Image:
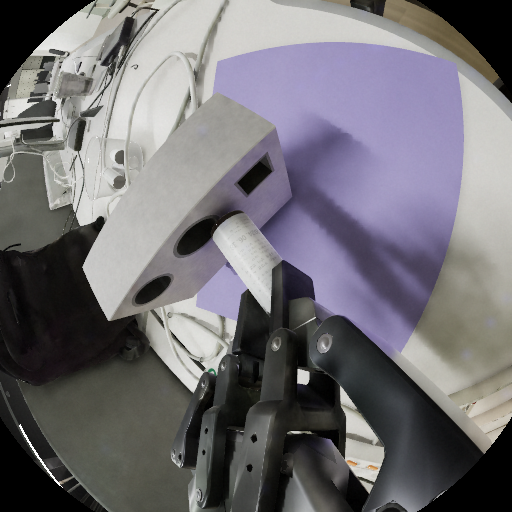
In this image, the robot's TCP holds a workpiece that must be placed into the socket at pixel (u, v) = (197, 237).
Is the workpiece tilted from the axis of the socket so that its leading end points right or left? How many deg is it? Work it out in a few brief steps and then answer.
Leading end at (226, 223)
30 mm back along its center line: (257, 263)
If it were straight, that would be at (262, 260)
The difference has a component of 5.6 px left
At about 1.85 px/mm, that's 5.6 / 1.85 = 3.0 mm
Its back end leans asin(3.0 / 30) = 6° that way, so its leading end points right
Final answer: right, 6 degrees
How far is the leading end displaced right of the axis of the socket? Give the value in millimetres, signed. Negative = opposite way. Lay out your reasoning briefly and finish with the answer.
Leading end at (226, 223), socket at (197, 237)
Gap along the axis ≈ 3.1 mm
Pushed straight in, it lands at (223, 219)
Its miss has a component of 31.2 px right
Scale that way ≈ 1.76 px/mm
Offset = 31.2 / 1.76 = 17.7 mm
Final answer: 17.7
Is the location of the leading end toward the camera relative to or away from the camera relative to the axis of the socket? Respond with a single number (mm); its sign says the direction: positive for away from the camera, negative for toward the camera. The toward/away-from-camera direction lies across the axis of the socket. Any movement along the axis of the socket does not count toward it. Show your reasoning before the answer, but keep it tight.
Leading end at (226, 223), socket at (197, 237)
Gap along the axis ≈ 3.1 mm
Pushed straight in, it lands at (223, 219)
Its miss has a component of 3.9 px away from the camera
Scale that way ≈ 0.72 px/mm
Offset = 3.9 / 0.72 = 5.4 mm
Final answer: 5.4
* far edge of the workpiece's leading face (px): (230, 229)
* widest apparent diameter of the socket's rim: 51 px
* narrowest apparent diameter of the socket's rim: 21 px
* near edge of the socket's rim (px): (188, 230)
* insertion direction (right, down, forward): [-0.67, -0.72, 0.18]
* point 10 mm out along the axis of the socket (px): (208, 250)
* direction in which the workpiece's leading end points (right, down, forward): [-0.59, -0.77, 0.22]
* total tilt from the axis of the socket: 6 degrees
